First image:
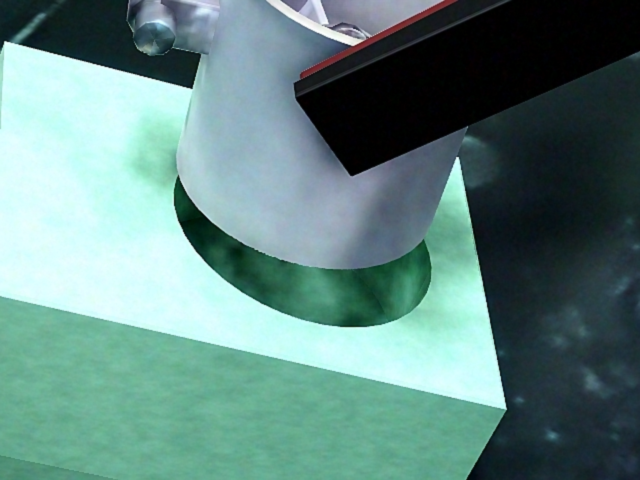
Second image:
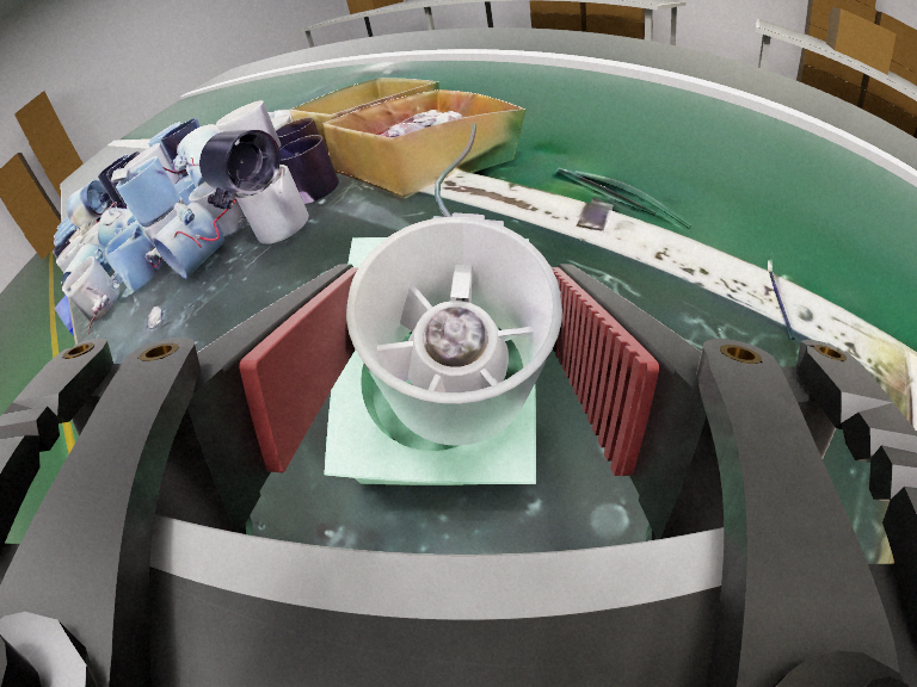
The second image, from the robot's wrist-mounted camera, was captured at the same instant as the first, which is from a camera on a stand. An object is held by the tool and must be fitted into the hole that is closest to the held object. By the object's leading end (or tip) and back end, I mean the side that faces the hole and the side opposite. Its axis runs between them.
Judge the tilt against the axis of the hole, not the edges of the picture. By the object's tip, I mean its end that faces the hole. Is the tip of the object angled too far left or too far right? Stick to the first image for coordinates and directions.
Too far right

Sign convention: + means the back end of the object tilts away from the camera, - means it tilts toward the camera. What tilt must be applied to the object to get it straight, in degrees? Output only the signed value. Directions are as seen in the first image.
+2

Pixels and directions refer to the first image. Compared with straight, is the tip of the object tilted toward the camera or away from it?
The tip is tilted 2° away from the camera.

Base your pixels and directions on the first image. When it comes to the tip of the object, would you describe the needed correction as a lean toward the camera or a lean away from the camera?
Toward

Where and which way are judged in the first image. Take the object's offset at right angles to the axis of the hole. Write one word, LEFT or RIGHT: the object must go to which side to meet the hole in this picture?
RIGHT

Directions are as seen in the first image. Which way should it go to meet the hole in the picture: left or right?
Right

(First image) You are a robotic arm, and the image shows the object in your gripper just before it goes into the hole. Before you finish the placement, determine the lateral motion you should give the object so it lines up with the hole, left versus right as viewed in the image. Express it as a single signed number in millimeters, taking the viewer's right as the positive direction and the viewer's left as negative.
+4.0 mm

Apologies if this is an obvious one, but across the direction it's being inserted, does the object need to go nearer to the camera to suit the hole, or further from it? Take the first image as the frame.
nearer

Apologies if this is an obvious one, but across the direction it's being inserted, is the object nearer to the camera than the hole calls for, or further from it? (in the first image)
further
